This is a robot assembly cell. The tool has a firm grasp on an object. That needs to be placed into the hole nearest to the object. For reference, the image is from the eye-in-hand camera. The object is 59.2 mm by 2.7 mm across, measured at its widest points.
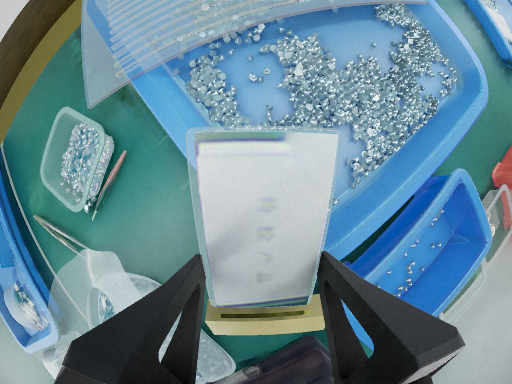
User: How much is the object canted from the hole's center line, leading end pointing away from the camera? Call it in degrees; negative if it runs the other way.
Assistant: -9

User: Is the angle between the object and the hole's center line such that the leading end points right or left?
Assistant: Left

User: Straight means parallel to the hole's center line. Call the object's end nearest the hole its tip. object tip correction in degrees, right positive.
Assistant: 6

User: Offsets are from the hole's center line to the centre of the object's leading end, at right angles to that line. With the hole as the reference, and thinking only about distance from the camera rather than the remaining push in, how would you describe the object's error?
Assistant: Closer to the camera than the target

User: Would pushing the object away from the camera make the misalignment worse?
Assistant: No

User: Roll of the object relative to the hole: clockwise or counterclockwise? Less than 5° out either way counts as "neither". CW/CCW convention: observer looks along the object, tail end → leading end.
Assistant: neither
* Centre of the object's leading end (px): (260, 306)
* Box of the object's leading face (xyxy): [211, 302, 309, 307]
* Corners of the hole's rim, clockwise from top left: (220, 313), (304, 310), (304, 314), (220, 318)
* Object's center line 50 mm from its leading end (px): (262, 241)
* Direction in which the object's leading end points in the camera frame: [-0.01, 0.90, 0.43]
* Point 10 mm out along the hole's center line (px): (261, 309)
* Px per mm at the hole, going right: 1.4
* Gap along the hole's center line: 29 mm
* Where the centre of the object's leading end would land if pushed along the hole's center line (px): (263, 323)
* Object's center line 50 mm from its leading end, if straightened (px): (252, 254)
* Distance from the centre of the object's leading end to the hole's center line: 7 mm
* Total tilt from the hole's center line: 11°
